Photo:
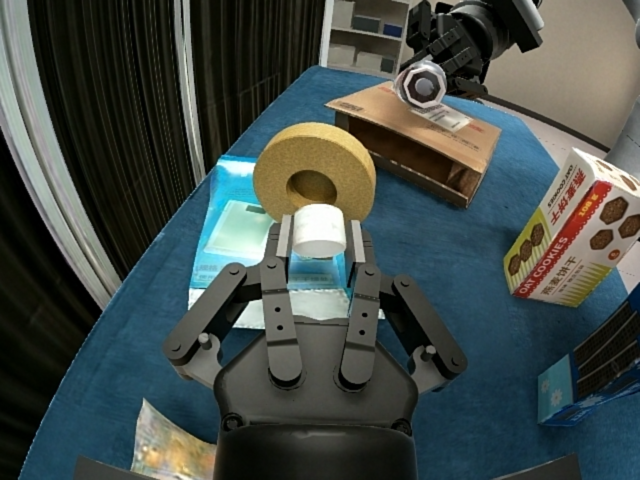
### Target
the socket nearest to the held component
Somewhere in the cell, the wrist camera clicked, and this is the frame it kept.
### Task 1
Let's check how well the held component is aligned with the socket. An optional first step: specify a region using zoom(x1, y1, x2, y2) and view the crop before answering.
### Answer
zoom(260, 140, 420, 300)
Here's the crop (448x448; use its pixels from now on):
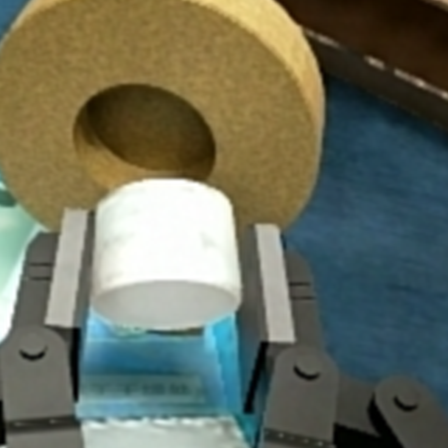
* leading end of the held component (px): [163, 210]
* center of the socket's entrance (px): [143, 145]
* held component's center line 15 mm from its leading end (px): [165, 271]
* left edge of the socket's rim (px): [74, 122]
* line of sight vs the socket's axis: 38°
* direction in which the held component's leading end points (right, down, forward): [-0.02, -0.93, 0.38]
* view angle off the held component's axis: 63°
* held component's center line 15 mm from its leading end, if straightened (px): [150, 254]
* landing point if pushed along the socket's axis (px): [187, 133]

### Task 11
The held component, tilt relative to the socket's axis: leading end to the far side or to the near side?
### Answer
near side

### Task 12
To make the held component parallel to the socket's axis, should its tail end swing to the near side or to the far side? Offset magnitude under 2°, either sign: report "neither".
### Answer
near side

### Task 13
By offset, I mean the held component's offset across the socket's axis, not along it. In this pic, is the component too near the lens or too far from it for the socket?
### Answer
Too near

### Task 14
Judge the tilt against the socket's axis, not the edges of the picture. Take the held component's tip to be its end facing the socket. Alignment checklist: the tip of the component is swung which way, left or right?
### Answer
left
